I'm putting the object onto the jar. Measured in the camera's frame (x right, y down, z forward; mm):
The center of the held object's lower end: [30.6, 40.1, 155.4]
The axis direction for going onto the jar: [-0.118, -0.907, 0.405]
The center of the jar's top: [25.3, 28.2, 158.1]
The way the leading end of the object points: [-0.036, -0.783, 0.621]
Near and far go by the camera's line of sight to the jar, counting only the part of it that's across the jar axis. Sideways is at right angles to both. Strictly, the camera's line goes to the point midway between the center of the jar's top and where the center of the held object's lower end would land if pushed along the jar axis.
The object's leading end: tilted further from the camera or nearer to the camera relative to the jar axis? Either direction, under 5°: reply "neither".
Further
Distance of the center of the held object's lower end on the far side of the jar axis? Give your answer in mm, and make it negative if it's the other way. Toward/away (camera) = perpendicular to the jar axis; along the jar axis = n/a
+3.0
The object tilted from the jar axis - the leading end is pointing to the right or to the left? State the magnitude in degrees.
Right, 2°
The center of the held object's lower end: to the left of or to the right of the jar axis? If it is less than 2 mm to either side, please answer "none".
Right
